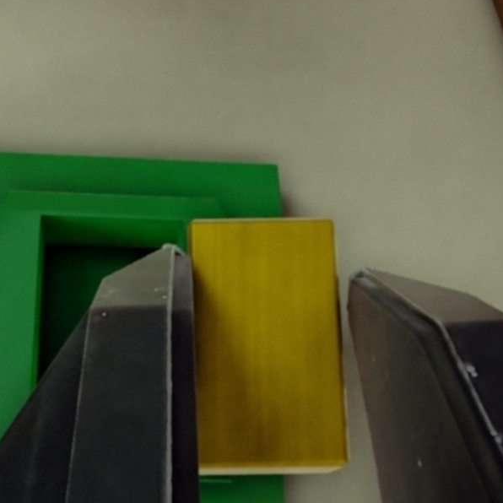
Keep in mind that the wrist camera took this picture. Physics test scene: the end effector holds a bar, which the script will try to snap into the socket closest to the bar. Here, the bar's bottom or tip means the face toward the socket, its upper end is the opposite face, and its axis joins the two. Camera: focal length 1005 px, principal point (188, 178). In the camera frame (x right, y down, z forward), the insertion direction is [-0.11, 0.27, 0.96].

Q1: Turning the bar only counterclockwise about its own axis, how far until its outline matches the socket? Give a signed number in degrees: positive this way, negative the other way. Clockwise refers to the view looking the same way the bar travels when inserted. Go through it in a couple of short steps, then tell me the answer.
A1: Across its bottom, its midline runs from (190, 358) to (327, 356)
Matched to the socket, that would run from (190, 357) to (327, 358)
So it's rolled about 1° counterclockwise
Final answer: -1
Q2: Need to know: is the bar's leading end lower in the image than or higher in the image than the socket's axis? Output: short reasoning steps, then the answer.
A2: Bottom at (258, 357), socket at (108, 330)
Gap along the axis ≈ 2.4 mm
Pushed straight in, it lands at (255, 359)
Its miss has a component of 27.8 px down in the image
Scale that way ≈ 8.5 px/mm
Offset = 27.8 / 8.5 = 3.3 mm
Final answer: Lower
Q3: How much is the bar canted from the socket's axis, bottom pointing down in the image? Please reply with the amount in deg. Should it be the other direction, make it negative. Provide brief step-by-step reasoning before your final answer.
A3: Bottom at (258, 357)
10 mm back along its center line: (263, 344)
If it were straight, that would be at (274, 348)
The difference has a component of 4.1 px up in the image
At about 9.4 px/mm, that's 4.1 / 9.4 = 0.4 mm
Its upper end leans asin(0.4 / 10) = 2° that way, so its bottom points down in the image
Final answer: 2
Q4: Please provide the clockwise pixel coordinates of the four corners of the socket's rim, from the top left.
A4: (39, 213), (184, 219), (180, 453), (25, 450)
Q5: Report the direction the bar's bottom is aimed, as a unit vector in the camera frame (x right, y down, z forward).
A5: [0.01, 0.32, 0.95]
